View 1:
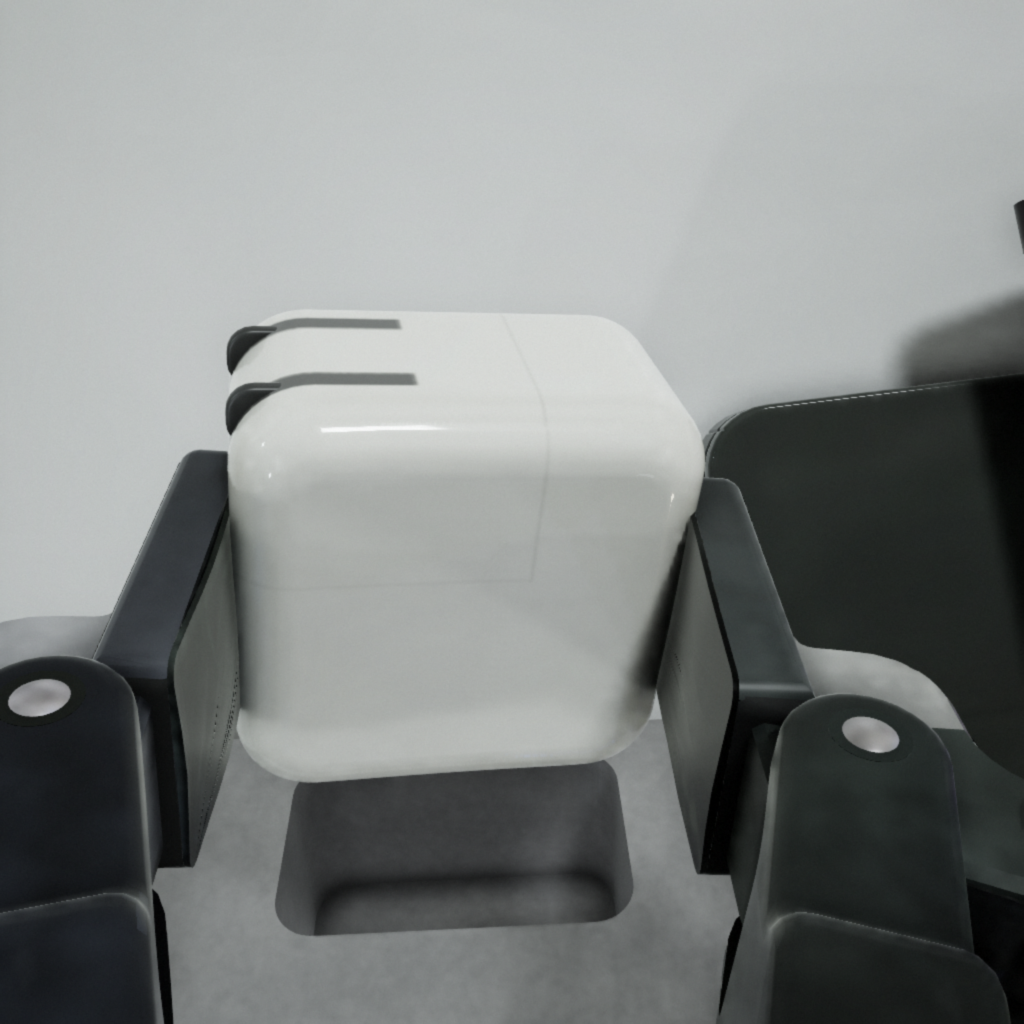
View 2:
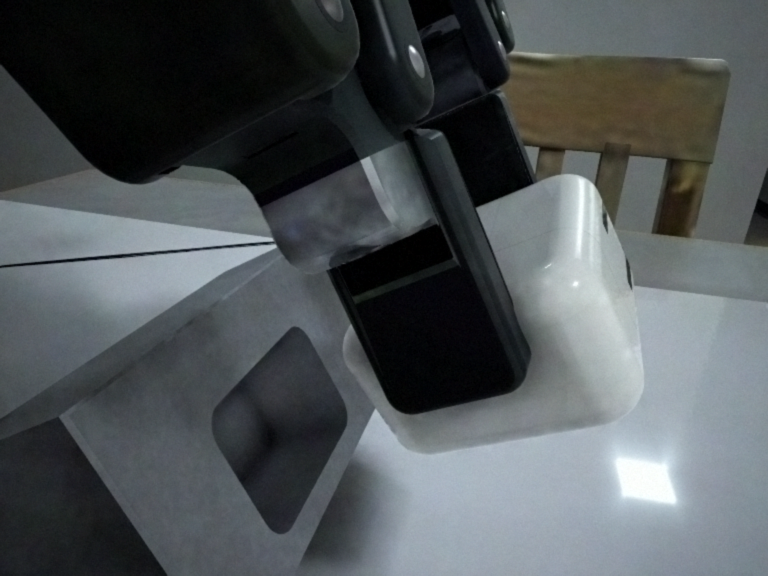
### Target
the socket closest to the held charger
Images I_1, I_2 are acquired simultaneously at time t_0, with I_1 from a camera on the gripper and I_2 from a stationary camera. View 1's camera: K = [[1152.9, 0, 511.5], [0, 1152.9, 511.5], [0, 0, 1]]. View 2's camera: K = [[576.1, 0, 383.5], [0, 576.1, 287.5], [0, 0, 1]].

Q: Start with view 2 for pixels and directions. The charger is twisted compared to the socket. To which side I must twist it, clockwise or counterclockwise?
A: Clockwise

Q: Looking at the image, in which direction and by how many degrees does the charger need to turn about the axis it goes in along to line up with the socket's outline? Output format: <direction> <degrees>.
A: clockwise 9

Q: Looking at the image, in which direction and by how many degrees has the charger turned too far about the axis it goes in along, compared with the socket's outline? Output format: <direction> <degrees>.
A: counterclockwise 9

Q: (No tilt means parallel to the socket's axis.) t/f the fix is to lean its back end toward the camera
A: false

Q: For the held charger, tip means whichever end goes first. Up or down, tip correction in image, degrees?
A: Down 3°

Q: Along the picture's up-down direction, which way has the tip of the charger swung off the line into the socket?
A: Upward

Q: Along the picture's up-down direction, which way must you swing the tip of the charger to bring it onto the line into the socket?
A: Downward

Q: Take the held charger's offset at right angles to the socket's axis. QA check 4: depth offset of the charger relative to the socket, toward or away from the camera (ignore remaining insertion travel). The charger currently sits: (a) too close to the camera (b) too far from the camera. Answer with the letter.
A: a

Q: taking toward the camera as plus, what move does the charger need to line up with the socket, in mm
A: -3.0 mm

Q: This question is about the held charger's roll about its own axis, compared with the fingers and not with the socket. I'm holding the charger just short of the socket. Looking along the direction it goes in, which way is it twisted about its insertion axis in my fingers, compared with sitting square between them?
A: Counterclockwise

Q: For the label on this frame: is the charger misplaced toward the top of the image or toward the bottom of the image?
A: Top
